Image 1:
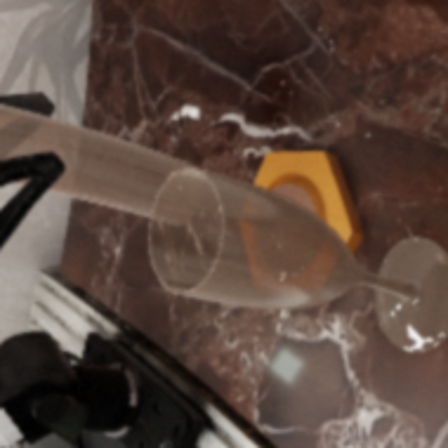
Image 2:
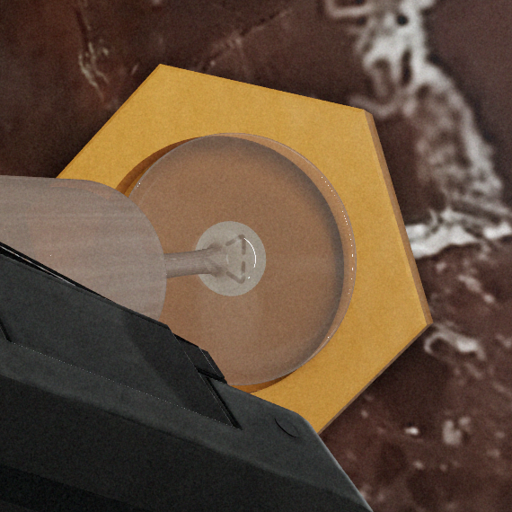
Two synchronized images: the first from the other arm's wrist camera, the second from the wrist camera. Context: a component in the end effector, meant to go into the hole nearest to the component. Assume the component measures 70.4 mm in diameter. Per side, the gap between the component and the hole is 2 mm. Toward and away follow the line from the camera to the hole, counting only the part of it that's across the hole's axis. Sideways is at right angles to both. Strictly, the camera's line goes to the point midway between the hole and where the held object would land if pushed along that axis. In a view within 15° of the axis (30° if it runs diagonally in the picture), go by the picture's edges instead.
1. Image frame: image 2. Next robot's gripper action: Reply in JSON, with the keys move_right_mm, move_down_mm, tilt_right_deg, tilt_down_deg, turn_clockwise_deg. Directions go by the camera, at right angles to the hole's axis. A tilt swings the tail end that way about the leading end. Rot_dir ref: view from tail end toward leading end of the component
{"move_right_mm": -7.0, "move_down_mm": 2.1, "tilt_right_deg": 4, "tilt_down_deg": -2, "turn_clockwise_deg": 0}
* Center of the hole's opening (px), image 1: (289, 223)
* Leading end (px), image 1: (284, 232)
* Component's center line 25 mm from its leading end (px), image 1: (263, 223)
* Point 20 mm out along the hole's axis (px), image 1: (273, 218)
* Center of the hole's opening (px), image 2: (213, 265)
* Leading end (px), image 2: (232, 258)
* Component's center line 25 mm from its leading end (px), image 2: (202, 261)
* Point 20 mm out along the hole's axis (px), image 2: (193, 266)
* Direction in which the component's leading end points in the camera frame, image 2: [0.43, 0.04, 0.90]
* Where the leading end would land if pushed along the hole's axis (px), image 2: (237, 258)
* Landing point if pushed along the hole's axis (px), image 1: (289, 233)
